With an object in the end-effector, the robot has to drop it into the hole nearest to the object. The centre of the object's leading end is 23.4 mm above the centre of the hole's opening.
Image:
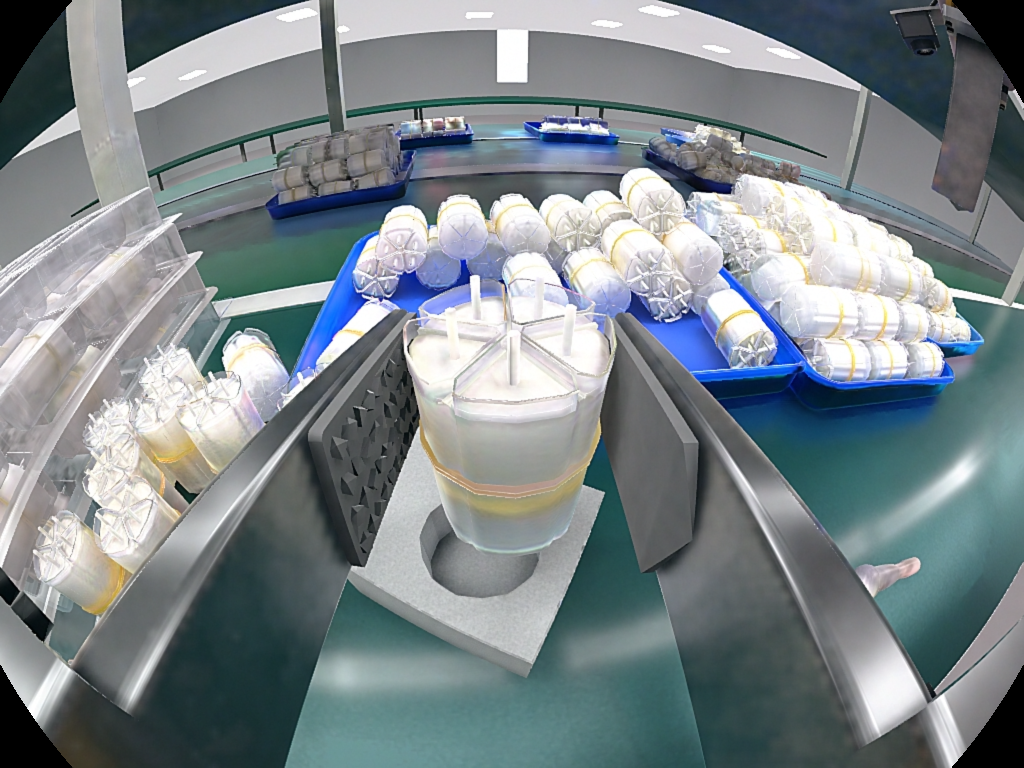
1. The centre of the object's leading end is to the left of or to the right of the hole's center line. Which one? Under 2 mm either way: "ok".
Right

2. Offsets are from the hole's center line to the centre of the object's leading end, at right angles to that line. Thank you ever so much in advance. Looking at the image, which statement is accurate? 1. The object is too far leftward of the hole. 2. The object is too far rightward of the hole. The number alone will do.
2

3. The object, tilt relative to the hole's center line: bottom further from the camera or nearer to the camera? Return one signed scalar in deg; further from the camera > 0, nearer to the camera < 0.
-0.6

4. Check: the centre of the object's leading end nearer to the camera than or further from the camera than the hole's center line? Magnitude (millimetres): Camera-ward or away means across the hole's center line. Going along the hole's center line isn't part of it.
Further, 1.5 mm

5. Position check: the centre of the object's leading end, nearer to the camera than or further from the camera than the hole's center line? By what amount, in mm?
Further, 1.5 mm

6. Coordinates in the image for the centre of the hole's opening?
[480, 540]

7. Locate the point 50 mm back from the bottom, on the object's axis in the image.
[509, 365]

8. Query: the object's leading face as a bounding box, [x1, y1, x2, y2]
[444, 449, 574, 558]

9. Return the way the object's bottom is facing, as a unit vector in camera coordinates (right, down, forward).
[0.00, 0.74, 0.67]

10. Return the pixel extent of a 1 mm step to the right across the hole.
3.0

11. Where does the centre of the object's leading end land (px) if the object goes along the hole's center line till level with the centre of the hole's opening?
[509, 534]

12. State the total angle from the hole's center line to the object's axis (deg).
0.6°

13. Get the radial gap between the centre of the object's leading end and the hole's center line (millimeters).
9.8 mm
